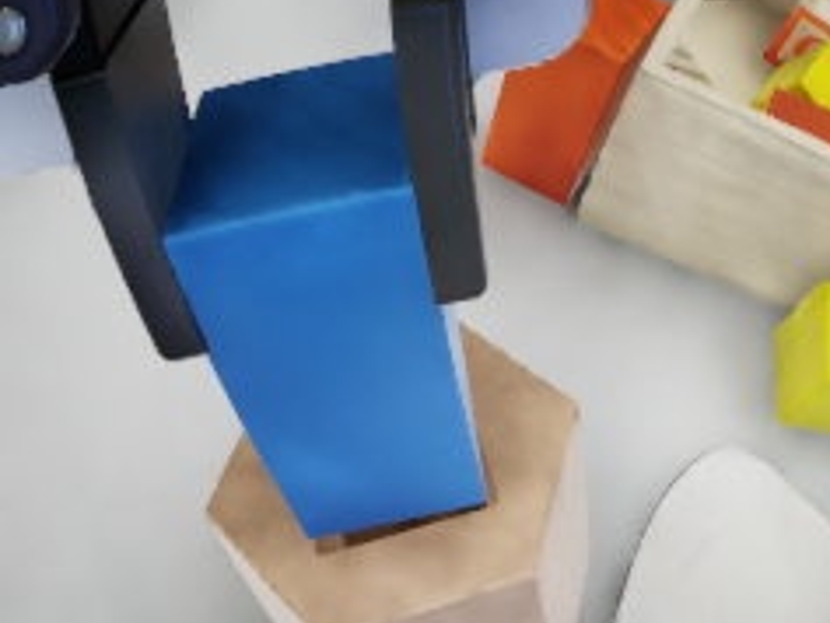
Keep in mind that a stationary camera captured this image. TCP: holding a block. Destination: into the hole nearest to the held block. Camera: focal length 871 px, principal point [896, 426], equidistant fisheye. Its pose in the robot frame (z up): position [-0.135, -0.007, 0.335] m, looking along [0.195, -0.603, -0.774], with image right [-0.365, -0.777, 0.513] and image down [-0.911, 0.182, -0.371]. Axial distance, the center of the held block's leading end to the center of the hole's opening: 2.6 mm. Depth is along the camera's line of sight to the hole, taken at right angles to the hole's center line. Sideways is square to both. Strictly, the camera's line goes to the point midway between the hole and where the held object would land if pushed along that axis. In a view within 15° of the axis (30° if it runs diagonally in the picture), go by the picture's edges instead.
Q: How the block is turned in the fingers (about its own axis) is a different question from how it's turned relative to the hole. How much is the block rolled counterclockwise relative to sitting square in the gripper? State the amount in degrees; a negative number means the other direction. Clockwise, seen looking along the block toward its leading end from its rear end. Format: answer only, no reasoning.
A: 0
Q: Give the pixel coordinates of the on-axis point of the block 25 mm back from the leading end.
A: [351, 338]
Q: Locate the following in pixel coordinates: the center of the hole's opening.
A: [389, 454]
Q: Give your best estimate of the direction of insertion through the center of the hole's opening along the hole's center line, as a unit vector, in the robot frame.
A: [-0.36, -0.13, -0.92]
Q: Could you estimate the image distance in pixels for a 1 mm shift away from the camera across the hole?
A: 4.7
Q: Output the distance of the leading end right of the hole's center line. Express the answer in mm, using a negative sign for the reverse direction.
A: 0
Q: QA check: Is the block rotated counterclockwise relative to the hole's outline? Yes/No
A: No
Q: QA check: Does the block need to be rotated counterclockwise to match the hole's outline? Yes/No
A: Yes
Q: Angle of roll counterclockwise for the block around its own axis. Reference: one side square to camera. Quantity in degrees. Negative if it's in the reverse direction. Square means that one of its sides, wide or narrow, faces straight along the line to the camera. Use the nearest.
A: -13
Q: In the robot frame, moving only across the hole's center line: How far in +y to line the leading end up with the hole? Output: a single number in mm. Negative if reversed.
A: 0
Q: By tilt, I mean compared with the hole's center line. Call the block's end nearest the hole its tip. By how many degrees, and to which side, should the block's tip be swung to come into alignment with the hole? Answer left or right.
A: 2 degrees, left
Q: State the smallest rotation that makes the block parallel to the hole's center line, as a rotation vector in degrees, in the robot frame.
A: [2, 3, -1]
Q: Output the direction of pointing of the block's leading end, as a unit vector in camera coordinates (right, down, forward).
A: [-0.23, 0.60, 0.77]
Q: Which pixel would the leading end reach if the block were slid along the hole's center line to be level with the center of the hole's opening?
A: [392, 455]
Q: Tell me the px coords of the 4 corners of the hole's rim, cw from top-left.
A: [293, 409], [457, 365], [500, 503], [315, 559]
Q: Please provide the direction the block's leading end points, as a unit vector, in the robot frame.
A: [-0.31, -0.17, -0.94]
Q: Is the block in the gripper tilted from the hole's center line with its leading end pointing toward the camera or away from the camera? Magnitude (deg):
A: Away, 3 degrees
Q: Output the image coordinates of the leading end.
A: [388, 444]
